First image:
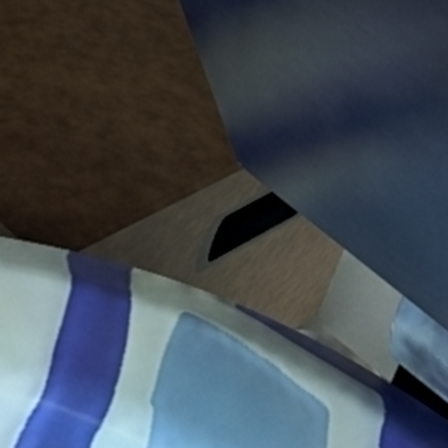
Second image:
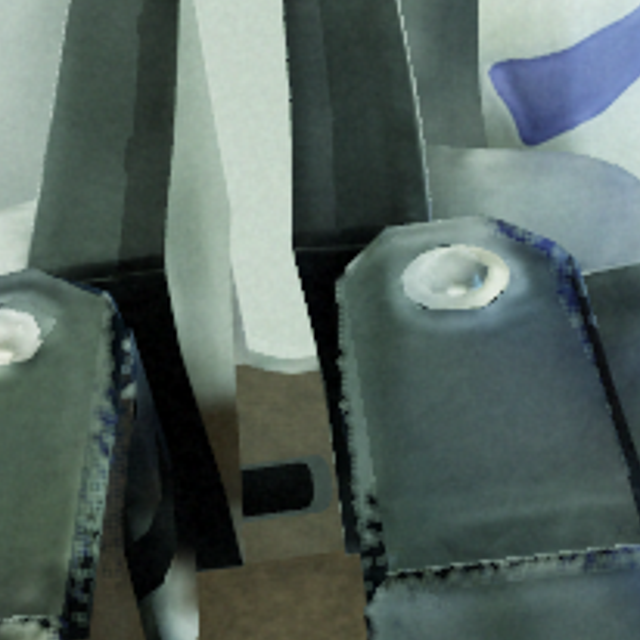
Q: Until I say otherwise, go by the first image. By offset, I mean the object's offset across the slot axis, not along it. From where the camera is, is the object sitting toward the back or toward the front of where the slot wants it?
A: front
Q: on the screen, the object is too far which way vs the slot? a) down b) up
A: a
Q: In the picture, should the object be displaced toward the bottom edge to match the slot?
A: No
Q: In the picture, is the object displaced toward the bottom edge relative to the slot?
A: Yes
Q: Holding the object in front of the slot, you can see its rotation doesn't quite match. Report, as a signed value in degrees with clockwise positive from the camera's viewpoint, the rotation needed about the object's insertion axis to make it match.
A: -11 degrees
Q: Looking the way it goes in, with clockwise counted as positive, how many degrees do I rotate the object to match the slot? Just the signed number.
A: -11
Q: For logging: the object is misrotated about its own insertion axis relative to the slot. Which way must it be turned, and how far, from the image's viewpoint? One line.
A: counterclockwise 11 degrees
